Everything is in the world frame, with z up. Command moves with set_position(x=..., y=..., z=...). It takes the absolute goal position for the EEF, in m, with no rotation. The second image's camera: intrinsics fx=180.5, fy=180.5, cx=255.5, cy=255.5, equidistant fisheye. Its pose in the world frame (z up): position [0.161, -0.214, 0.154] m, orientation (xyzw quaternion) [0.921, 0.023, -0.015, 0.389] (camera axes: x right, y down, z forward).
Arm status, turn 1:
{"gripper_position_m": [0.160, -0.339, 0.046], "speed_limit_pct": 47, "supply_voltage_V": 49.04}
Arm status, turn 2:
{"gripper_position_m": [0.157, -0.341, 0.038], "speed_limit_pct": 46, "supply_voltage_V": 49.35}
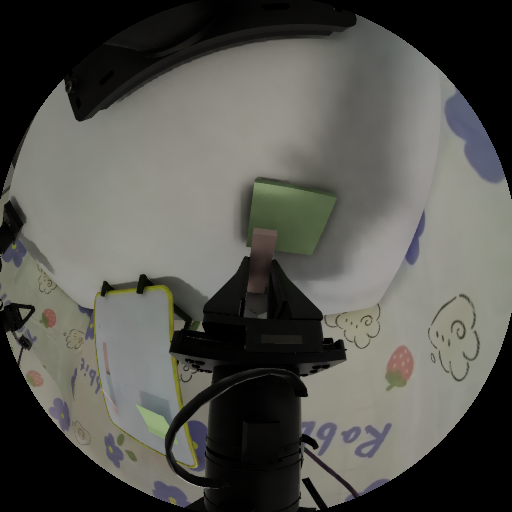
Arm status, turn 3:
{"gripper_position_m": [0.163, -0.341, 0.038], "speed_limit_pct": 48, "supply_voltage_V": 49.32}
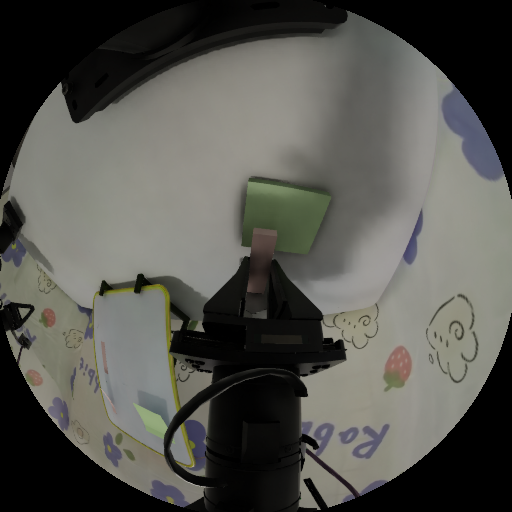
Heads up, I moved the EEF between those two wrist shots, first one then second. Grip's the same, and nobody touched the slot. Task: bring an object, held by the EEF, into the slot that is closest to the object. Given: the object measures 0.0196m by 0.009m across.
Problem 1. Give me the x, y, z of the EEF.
[0.163, -0.341, 0.038]
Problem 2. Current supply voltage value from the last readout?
49.32 V
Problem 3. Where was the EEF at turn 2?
[0.157, -0.341, 0.038]
